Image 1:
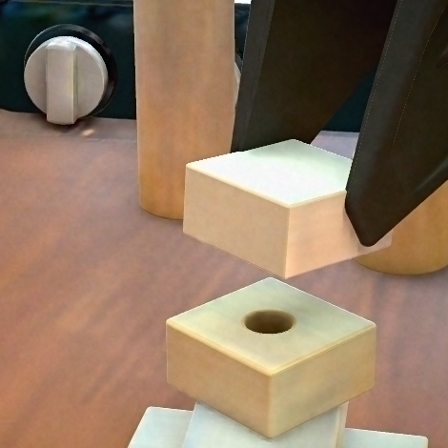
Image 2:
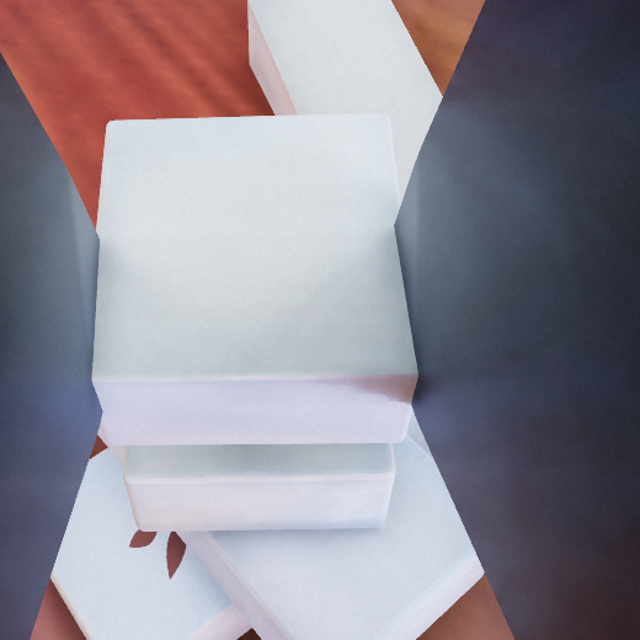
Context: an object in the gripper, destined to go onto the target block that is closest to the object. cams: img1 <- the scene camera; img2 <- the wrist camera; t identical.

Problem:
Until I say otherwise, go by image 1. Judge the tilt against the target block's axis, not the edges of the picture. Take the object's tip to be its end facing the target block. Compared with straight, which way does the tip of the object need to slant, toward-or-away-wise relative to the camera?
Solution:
Away from the camera
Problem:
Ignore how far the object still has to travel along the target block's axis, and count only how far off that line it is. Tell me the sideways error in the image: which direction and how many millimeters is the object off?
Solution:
Right, 3 mm
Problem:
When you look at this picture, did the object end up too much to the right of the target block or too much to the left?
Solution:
right
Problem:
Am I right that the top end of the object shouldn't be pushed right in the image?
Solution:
Yes
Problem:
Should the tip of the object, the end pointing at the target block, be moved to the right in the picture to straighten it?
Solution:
Yes
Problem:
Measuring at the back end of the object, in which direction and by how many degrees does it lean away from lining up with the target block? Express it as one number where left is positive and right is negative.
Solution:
-3°
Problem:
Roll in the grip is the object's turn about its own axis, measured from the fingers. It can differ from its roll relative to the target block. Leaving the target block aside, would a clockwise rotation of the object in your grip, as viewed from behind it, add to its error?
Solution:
Yes
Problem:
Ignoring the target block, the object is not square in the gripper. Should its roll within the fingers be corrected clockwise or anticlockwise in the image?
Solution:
Anticlockwise
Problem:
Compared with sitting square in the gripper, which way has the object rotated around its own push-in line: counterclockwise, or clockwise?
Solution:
It has rotated clockwise, by 2 degrees.
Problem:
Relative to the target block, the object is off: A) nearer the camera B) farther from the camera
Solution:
B
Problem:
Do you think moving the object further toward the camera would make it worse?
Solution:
No
